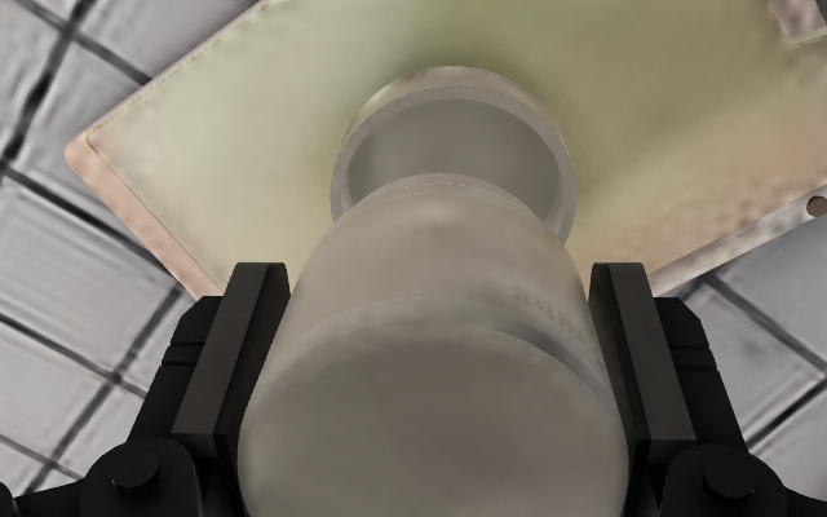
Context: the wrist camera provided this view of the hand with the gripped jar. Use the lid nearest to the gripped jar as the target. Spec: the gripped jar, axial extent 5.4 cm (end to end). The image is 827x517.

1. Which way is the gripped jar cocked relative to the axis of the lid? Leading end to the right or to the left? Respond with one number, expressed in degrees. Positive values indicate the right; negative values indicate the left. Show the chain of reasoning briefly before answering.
Leading end at [440, 284]
50 mm back along its center line: [431, 469]
If it were straight, that would be at [435, 495]
The difference has a component of 4.3 px to the left
At about 8.06 px/mm, that's 4.3 / 8.06 = 0.5 mm
Its rear end leans asin(0.5 / 50) = 1° that way, so its leading end points to the right
So: 1
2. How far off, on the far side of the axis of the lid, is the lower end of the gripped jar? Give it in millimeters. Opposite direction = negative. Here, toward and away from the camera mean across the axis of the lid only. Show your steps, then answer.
Leading end at [440, 284], lid at [452, 205]
Gap along the axis ≈ 17.2 mm
Pushed straight in, it lands at [441, 238]
Its miss has a component of 32.6 px further from the camera
Scale that way ≈ 4.62 px/mm
Offset = 32.6 / 4.62 = 7.1 mm
So: 7.1
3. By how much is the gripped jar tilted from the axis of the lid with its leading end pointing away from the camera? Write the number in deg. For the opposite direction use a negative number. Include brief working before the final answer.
If it were straight, the gripped jar would be seen about 32° from end-on
It's seen about 27° from end-on
Its rear end leans 32 - 27 = 5° nearer to the camera, so its leading end points further from the camera
So: 5
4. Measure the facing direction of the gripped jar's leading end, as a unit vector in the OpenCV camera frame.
[0.05, -0.42, 0.90]
